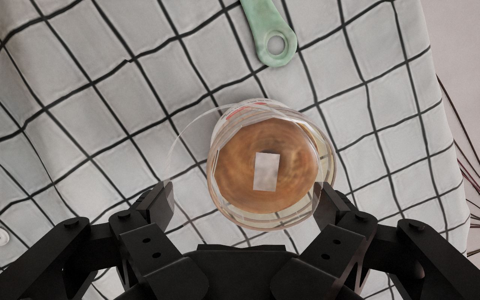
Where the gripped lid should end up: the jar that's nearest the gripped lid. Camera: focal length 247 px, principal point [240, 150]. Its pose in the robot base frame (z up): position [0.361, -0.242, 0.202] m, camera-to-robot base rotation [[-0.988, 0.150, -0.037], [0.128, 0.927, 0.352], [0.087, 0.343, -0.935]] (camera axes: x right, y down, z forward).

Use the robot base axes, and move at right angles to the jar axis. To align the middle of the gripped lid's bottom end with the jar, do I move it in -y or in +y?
+y
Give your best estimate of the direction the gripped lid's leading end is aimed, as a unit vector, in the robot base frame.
[-0.11, 0.02, -0.99]
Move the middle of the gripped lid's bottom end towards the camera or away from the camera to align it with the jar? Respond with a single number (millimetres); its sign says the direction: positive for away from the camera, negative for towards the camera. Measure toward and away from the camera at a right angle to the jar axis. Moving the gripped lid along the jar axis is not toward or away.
11.9
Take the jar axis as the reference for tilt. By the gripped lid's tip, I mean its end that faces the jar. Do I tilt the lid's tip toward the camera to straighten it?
Yes.
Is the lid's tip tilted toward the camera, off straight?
No.
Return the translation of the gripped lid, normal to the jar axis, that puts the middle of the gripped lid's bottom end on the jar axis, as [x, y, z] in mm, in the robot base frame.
[-19.3, 8.2, 0.0]
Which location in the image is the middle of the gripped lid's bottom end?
[243, 177]
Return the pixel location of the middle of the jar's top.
[273, 177]
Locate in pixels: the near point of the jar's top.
[253, 115]
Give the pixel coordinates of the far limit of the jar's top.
[290, 228]
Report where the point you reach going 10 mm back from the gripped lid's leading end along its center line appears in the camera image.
[242, 185]
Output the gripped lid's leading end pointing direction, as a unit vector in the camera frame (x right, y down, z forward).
[0.02, -0.33, 0.94]
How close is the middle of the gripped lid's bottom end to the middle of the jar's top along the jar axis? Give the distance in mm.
9.1 mm
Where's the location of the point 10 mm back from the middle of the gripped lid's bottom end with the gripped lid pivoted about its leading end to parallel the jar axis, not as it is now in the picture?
[244, 185]
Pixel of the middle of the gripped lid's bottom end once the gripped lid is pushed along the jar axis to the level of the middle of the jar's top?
[241, 170]
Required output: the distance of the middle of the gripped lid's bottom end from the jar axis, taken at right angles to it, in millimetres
21.0 mm
